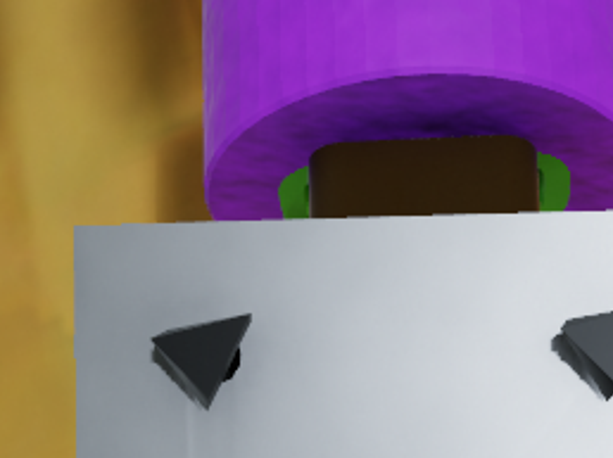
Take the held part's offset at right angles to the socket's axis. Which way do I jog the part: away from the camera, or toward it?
away

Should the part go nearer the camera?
No
